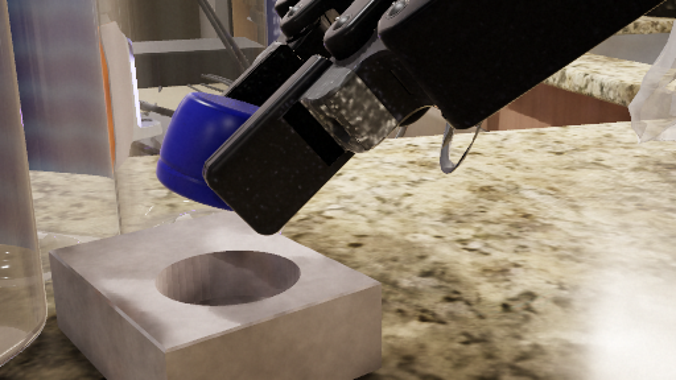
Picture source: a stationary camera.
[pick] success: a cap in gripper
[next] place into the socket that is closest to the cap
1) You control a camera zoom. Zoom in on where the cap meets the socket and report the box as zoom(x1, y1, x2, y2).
zoom(80, 60, 400, 380)
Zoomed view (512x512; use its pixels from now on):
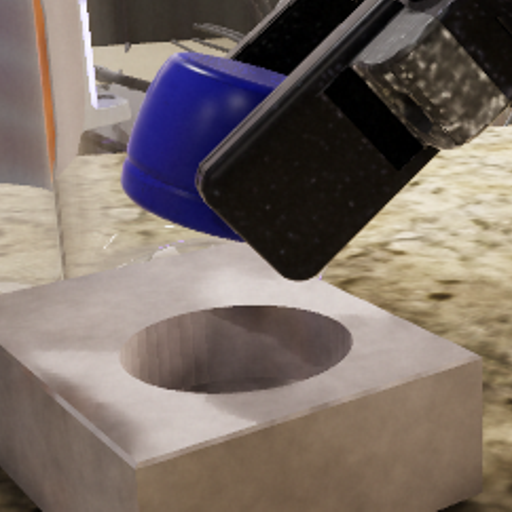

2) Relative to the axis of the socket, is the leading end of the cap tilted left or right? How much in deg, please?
18.2 degrees left

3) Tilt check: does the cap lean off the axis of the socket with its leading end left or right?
Left

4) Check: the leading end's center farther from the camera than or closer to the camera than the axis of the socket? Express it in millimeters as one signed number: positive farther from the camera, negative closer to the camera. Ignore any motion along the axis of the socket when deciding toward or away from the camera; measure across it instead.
-1

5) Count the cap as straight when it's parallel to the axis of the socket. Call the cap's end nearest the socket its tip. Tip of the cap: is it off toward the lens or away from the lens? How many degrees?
Toward the lens, 2.6°

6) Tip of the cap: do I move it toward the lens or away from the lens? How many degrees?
Away from the lens, 2.6°

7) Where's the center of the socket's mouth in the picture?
[237, 345]

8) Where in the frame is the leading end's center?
[217, 215]

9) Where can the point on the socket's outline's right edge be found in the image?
[352, 336]

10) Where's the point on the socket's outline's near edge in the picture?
[240, 392]

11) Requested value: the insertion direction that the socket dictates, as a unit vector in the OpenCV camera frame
[0.02, 0.96, 0.28]

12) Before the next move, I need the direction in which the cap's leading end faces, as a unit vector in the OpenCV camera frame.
[-0.28, 0.94, 0.18]

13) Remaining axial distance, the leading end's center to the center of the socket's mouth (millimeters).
22 mm

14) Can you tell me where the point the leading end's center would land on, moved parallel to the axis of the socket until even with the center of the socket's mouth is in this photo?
[226, 348]

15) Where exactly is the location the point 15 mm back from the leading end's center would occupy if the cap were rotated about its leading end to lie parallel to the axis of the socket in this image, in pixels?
[211, 119]

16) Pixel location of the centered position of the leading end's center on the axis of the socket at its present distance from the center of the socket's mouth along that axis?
[229, 213]
